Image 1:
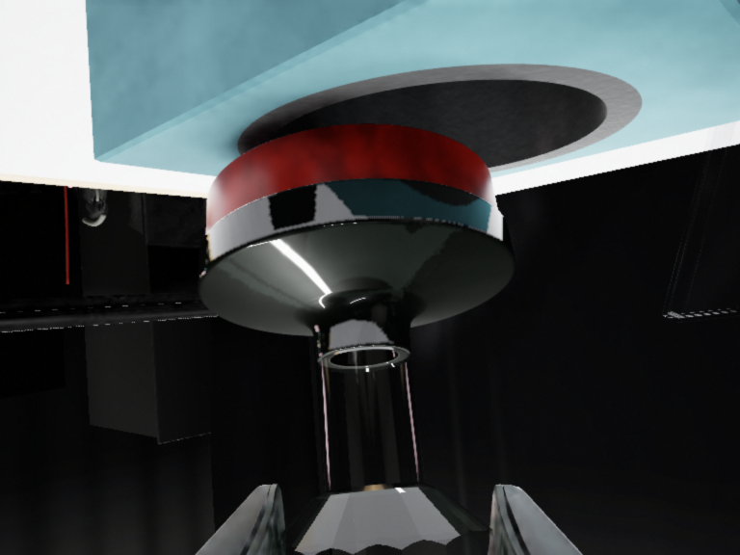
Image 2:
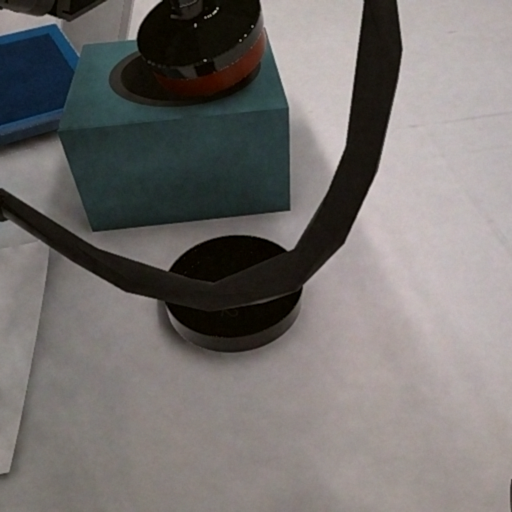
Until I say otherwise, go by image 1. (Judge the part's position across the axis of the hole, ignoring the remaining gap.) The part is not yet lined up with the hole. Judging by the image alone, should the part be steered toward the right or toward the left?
Toward the right
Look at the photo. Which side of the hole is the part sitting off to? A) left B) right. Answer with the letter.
A
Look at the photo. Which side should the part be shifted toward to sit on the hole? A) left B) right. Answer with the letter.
B
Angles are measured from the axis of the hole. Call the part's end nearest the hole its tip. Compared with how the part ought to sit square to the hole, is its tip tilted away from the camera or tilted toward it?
Away from the camera
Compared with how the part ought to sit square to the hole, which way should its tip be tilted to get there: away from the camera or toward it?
Toward it
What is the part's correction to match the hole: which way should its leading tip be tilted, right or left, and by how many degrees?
Right, 2 degrees
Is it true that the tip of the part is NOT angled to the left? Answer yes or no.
no
